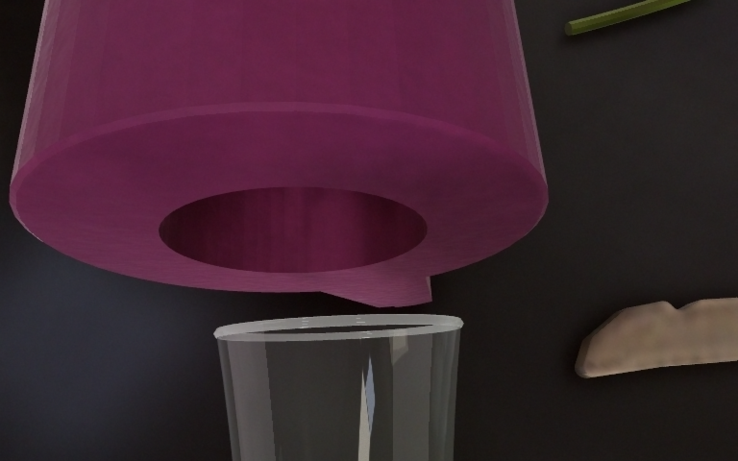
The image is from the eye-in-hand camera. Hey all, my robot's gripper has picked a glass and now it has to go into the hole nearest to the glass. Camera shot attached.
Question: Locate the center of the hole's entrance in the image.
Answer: [297, 239]

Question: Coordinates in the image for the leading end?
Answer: [340, 326]

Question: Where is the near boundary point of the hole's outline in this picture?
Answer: [290, 186]

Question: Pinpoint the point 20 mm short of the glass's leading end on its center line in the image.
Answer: [343, 433]

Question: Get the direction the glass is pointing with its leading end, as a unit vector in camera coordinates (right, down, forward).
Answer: [-0.05, -0.97, 0.24]

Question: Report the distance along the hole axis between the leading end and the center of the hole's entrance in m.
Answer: 0.0167 m

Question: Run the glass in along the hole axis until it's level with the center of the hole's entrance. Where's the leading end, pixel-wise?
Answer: [337, 245]

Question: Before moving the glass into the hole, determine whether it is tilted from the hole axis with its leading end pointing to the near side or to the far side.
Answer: near side

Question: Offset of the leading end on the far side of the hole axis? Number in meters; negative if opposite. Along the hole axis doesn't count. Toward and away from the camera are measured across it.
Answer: +0.0042

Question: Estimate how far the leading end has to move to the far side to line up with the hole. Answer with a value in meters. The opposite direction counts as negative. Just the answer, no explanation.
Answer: -0.0042
